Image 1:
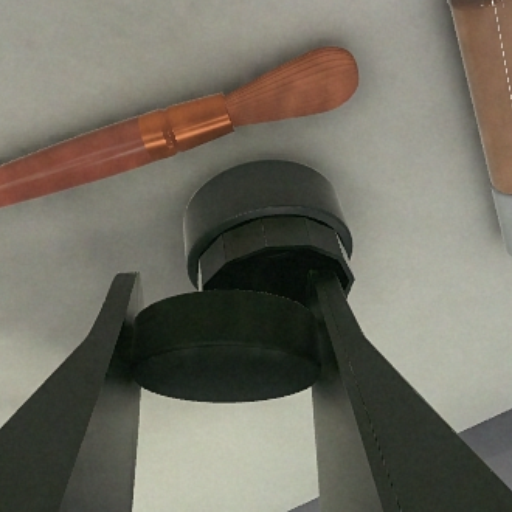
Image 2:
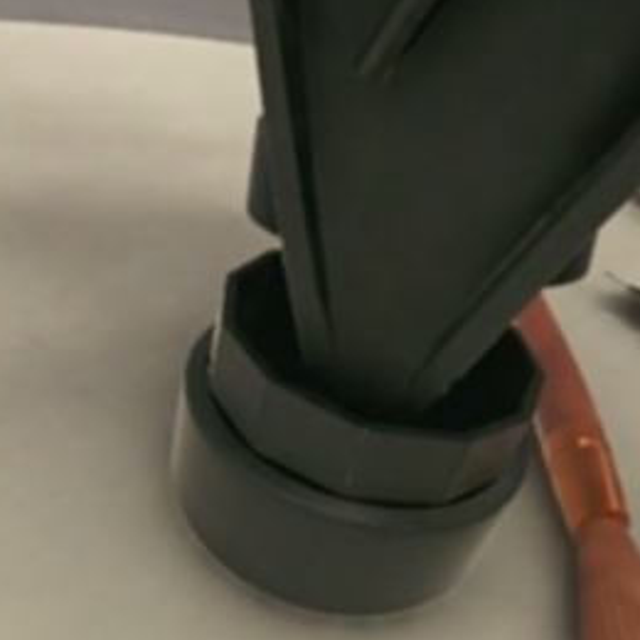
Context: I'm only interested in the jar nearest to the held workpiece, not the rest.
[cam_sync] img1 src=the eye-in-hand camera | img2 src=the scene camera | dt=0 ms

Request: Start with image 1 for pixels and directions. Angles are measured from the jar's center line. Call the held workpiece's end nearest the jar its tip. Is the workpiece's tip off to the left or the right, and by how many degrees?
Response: The right, 7°
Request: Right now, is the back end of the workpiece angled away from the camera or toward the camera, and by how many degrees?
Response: Away from the camera, 8 degrees
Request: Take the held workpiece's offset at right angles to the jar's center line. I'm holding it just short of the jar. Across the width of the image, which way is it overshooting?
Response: To the left.
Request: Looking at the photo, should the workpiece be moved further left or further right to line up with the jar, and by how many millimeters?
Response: Further right, 14.8 mm
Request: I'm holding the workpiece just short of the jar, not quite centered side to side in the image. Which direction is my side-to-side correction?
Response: Rightward.
